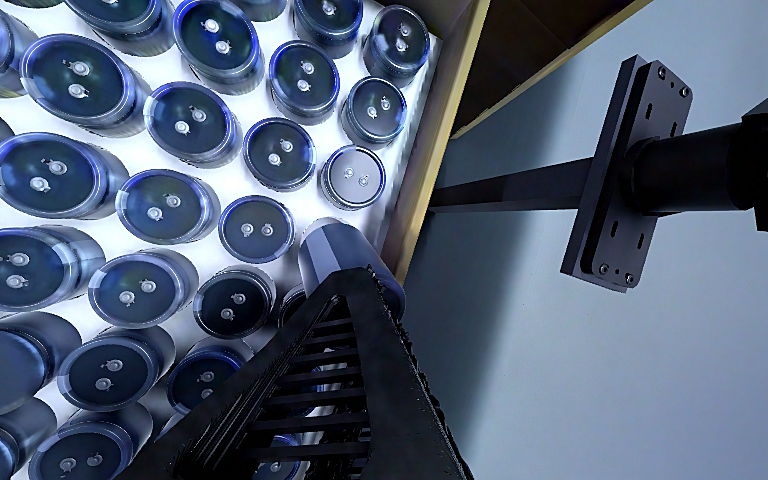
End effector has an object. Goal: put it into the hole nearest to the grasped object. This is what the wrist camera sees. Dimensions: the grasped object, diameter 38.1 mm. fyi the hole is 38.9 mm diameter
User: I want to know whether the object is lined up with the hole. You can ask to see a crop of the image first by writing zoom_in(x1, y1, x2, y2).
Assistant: zoom_in(230, 200, 360, 330)
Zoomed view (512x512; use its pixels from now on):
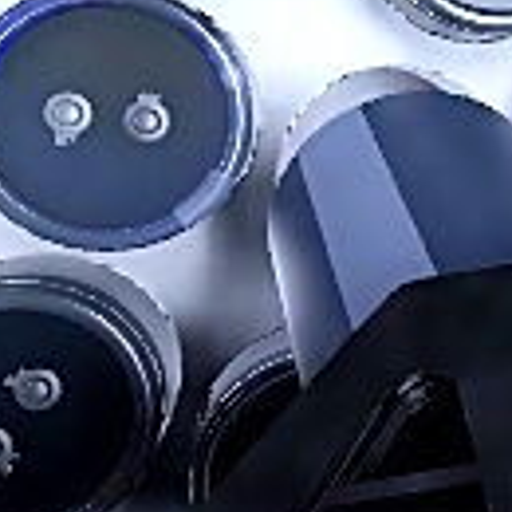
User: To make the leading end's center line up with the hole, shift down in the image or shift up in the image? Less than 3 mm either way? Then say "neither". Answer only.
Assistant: neither
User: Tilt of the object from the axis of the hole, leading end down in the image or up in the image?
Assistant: Up
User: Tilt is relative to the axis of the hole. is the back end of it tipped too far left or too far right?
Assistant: right
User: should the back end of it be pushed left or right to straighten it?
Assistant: left
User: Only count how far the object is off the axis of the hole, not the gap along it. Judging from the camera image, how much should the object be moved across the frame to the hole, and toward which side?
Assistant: 2.0 mm toward the right
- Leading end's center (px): (410, 212)
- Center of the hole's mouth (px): (398, 181)
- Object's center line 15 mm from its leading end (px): (438, 271)
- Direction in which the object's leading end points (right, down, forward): [-0.39, -0.46, 0.80]
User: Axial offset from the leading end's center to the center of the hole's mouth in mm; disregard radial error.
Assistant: Can't tell exactly from nearly end-on: about 30 to 49 mm. A side view would settle it.
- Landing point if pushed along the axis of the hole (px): (386, 185)
